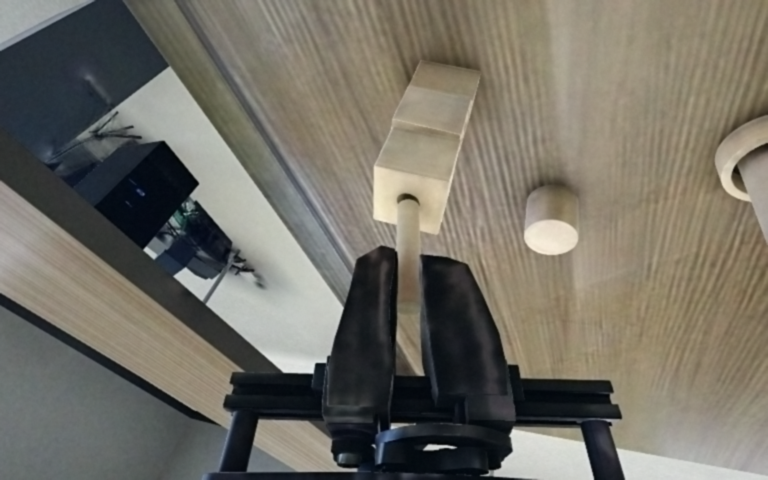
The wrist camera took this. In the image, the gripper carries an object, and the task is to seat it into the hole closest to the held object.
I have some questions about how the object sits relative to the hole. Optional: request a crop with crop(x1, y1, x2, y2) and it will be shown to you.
crop(340, 160, 450, 270)
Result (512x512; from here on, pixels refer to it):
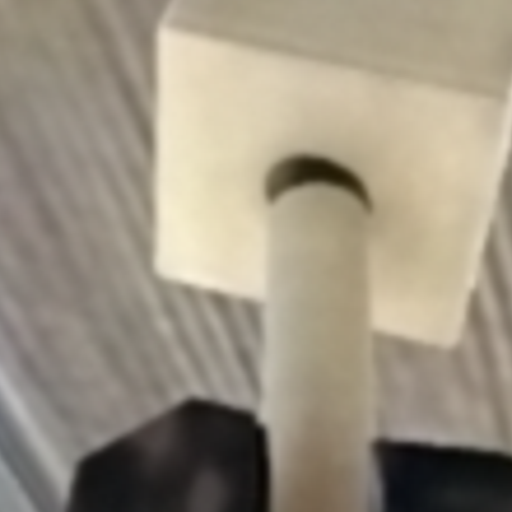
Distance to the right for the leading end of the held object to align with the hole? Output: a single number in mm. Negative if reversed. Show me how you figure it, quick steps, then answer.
Leading end at [317, 217], hole at [317, 197]
Gap along the axis ≈ 2.6 mm
Pushed straight in, it lands at [324, 196]
Its miss has a component of 6.7 px to the right
Scale that way ≈ 11.7 px/mm
Offset = 6.7 / 11.7 = 0.6 mm
Final answer: -0.6
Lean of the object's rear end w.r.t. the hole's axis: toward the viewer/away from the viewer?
toward
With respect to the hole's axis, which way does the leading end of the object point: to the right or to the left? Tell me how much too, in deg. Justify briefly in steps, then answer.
Leading end at [317, 217]
30 mm back along its center line: [319, 501]
If it were straight, that would be at [218, 494]
The difference has a component of 96.3 px to the right
At about 13.42 px/mm, that's 96.3 / 13.42 = 7.2 mm
Its rear end leans asin(7.2 / 30) = 14° that way, so its leading end points to the left
Final answer: left, 14°
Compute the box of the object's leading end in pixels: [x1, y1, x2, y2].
[266, 180, 368, 253]
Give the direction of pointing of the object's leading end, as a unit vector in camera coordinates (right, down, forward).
[0.03, -0.76, 0.65]
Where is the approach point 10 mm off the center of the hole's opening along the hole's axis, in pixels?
[287, 280]
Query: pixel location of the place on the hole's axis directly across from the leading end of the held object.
[309, 218]
